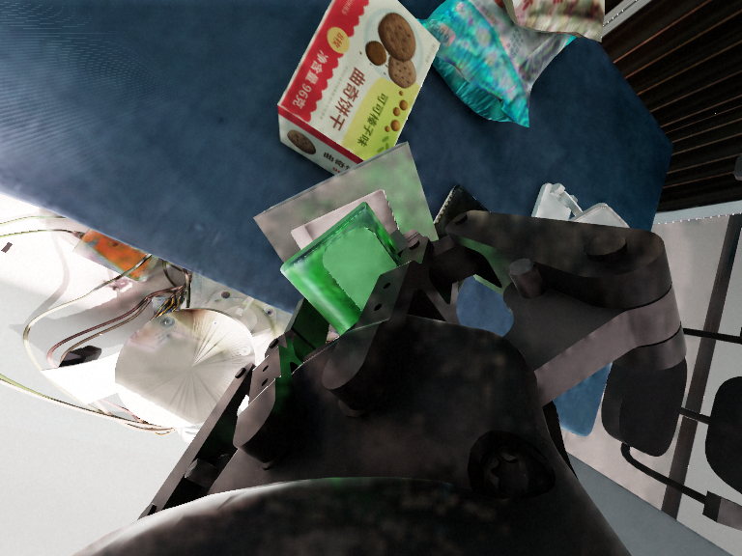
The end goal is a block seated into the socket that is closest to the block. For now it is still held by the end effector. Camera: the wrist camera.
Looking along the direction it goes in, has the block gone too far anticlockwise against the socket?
Yes

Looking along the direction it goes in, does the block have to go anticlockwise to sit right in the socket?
No

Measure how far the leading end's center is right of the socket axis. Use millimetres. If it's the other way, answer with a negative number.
0

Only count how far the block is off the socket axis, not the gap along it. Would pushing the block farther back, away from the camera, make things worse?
Yes

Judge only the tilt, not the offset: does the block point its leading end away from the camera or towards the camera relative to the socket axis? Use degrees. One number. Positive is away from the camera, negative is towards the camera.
7

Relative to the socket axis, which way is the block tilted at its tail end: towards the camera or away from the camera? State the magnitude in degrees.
towards, 7 degrees

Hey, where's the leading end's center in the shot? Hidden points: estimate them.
[358, 273]

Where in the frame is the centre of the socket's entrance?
[358, 258]

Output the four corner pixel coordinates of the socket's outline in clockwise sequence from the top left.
[289, 231], [382, 187], [419, 282], [340, 312]

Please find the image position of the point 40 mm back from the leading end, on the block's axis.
[354, 301]

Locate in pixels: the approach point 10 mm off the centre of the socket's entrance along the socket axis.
[358, 264]

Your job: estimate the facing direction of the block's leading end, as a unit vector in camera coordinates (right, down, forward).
[-0.01, -0.36, 0.93]

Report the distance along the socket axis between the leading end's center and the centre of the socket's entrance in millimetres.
13 mm

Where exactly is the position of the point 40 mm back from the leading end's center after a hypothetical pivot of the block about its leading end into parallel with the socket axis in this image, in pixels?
[356, 309]

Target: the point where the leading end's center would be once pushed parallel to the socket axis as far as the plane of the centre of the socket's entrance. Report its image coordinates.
[358, 265]
